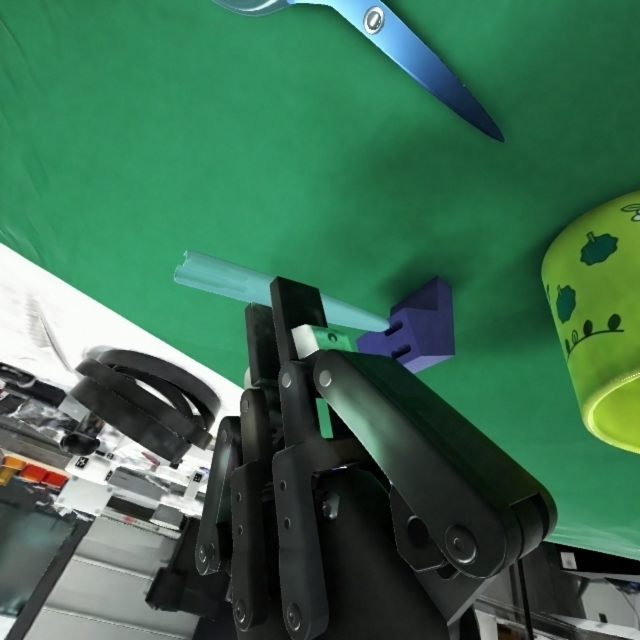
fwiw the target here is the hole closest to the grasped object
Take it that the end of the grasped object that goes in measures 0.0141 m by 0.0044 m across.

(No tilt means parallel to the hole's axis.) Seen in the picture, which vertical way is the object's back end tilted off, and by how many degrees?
Up, 9°
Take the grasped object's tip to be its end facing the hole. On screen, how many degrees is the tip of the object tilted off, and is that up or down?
9°, down
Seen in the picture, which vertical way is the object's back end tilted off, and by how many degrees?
Up, 9°
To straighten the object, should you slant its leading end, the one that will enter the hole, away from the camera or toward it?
toward
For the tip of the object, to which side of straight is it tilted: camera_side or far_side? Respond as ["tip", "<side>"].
["tip", "far_side"]
